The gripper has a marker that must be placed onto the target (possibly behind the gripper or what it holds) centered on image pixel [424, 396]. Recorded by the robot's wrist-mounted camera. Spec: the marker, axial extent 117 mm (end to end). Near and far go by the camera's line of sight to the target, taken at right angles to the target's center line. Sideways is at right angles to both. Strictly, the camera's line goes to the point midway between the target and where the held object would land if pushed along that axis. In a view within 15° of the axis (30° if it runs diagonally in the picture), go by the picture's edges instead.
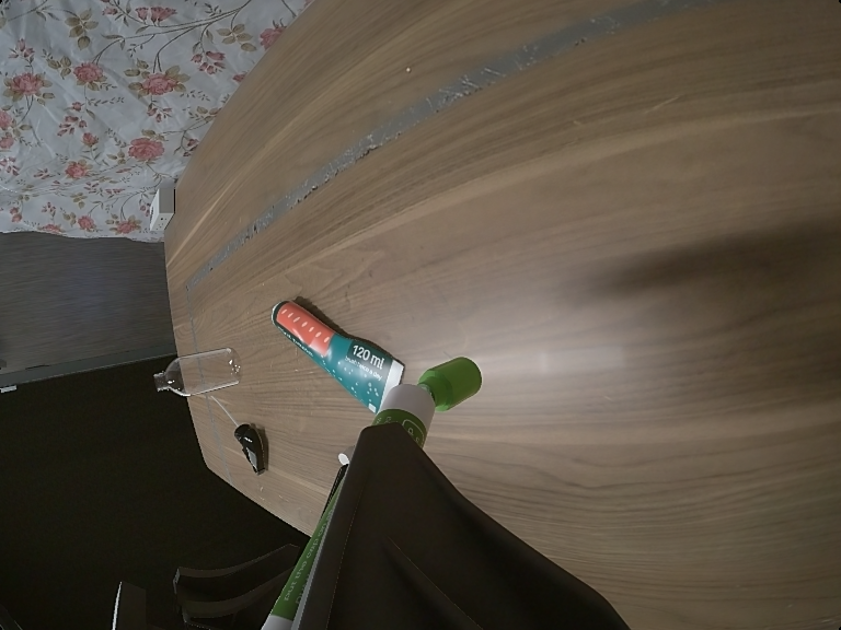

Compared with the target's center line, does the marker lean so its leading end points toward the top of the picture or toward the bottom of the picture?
Up

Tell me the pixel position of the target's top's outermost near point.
x=434, y=391

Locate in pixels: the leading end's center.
x=411, y=403

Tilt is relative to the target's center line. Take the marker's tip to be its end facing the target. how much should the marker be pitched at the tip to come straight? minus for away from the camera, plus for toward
+12°

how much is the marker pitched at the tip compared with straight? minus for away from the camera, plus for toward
-12°

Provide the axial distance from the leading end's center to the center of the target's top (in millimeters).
7.7 mm

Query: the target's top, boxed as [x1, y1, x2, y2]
[412, 382, 436, 410]

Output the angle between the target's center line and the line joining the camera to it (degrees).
43 degrees

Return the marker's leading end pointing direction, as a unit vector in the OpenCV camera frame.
[0.23, -0.41, 0.88]

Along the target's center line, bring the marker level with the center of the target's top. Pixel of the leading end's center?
x=424, y=396

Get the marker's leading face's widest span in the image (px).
50 px

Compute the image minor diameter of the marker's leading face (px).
37 px

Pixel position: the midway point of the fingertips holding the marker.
x=365, y=447

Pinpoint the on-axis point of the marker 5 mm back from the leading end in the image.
x=407, y=412

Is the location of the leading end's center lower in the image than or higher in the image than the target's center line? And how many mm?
Lower, 0.1 mm

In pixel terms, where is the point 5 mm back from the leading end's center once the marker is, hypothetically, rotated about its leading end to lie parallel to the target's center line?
x=401, y=407
